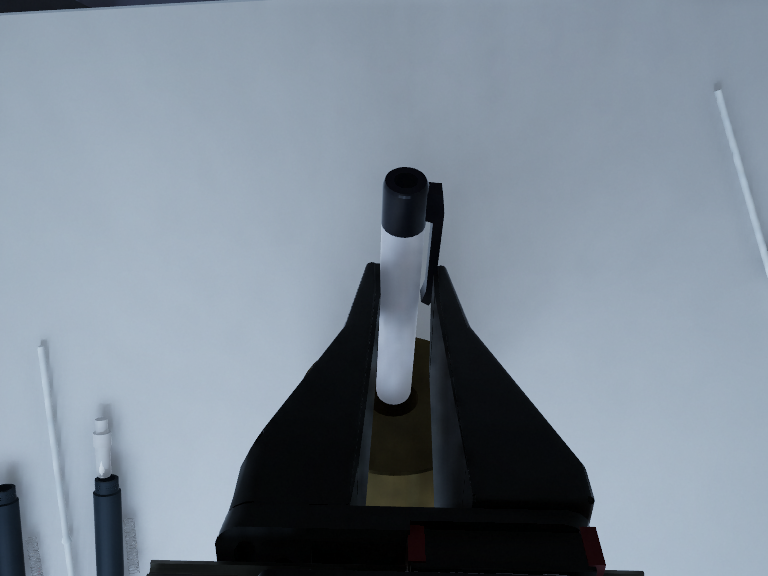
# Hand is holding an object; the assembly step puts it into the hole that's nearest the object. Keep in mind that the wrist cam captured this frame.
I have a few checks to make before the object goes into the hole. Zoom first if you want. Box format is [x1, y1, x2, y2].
[320, 290, 530, 500]
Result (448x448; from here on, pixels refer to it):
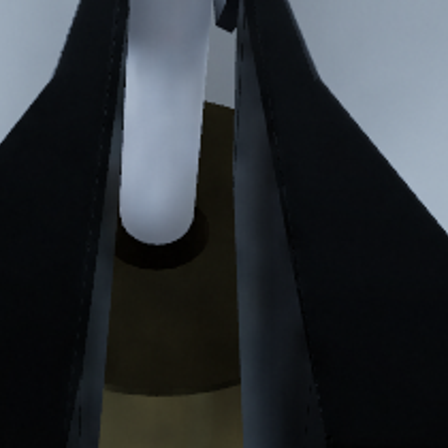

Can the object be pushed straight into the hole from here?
Not yet. Swing the object's back end 9° away from the viewer, pivoting on its leading end. Then slide it straight in.

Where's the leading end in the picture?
x=156, y=214

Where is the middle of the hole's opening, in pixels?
x=155, y=229

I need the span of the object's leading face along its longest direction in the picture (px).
74 px

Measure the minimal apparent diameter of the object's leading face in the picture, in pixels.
61 px

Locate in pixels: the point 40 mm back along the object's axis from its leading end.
x=169, y=19

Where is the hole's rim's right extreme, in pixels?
x=209, y=232

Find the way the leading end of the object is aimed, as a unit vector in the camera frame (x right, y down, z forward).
[-0.03, 0.67, 0.74]

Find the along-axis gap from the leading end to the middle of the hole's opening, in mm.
3 mm

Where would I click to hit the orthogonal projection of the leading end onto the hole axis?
x=156, y=213

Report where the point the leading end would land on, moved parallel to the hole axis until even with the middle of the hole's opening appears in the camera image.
x=155, y=230
